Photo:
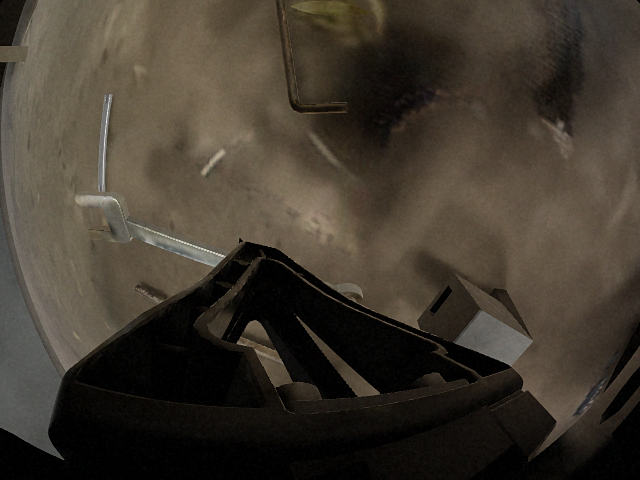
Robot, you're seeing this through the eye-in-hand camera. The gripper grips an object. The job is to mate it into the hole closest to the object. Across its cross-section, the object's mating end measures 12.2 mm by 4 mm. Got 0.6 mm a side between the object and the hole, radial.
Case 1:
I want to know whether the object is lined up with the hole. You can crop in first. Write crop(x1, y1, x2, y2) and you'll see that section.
crop(310, 240, 490, 420)
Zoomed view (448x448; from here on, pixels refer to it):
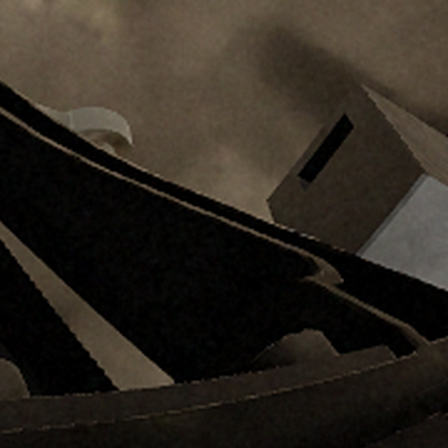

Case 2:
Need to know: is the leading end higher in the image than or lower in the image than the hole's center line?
lower

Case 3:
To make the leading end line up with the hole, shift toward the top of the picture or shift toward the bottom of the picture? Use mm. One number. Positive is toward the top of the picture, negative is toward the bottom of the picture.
14.7

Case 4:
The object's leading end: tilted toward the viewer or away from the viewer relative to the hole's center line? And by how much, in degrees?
away, 14 degrees

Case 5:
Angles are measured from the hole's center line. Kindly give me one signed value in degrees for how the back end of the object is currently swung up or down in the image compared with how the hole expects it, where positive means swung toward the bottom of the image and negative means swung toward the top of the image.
+10°

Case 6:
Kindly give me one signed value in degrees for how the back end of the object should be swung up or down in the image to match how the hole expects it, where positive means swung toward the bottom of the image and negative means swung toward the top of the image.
-10°

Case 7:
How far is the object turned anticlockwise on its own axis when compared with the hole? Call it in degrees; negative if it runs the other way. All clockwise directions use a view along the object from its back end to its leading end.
-15

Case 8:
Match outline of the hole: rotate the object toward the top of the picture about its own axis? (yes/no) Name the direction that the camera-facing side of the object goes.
yes
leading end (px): [125, 155]
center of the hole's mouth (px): [324, 152]
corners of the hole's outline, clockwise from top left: [344, 112], [354, 126], [304, 191], [297, 175]
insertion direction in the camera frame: [0.88, 0.48, 0.03]
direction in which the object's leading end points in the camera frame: [0.91, 0.32, 0.28]

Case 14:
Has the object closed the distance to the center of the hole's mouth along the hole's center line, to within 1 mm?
no
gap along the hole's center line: 29.8 mm
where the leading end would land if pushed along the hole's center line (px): [281, 233]
